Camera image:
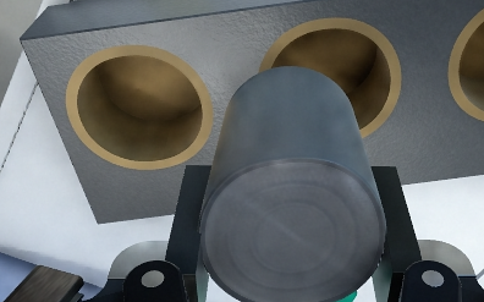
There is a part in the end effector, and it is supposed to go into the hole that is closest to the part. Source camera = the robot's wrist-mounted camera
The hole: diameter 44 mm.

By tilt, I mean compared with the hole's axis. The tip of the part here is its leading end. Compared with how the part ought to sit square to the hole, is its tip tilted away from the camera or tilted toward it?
Away from the camera
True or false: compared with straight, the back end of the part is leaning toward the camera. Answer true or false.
true
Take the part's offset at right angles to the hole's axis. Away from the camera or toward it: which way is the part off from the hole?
away
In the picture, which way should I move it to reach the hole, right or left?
right
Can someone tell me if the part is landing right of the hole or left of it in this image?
It's landing left of it.
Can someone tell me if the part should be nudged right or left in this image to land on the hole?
It should be nudged right.
